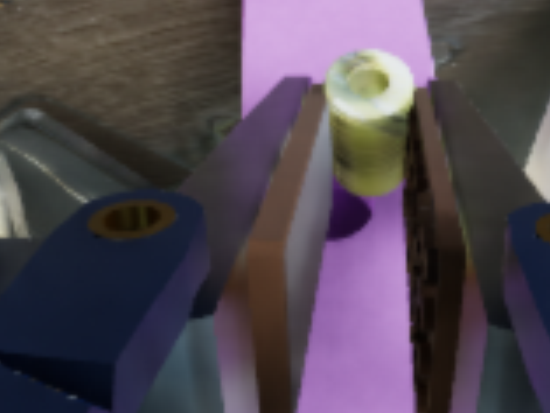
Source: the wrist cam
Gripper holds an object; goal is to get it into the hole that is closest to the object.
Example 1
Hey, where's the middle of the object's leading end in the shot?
(369, 165)
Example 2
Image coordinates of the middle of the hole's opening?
(330, 198)
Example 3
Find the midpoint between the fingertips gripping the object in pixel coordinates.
(367, 151)
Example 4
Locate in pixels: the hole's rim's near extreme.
(332, 241)
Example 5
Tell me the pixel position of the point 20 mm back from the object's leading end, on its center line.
(369, 92)
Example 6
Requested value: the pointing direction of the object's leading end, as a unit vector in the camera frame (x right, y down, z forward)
[0.01, 0.51, 0.86]
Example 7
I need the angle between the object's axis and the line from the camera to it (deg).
31°
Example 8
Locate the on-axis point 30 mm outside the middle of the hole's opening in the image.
(319, 108)
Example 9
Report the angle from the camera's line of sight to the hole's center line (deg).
24°
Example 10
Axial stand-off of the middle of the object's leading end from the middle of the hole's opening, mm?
8.1 mm
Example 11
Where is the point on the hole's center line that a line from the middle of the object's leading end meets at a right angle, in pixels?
(327, 178)
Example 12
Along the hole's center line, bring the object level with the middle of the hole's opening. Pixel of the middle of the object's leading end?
(369, 186)
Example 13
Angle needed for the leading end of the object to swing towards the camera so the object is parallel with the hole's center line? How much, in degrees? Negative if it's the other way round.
-5
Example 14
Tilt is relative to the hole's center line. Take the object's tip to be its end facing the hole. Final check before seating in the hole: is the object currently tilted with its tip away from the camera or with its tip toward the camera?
It is tilted with its tip 5° toward the camera.
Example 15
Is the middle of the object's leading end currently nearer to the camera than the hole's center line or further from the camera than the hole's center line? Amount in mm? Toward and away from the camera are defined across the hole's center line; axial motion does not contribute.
Further, 1.9 mm
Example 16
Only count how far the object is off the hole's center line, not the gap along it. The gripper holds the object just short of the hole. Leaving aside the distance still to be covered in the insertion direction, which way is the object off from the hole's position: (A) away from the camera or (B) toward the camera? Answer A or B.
A
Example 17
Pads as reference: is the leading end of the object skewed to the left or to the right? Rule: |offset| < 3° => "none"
none
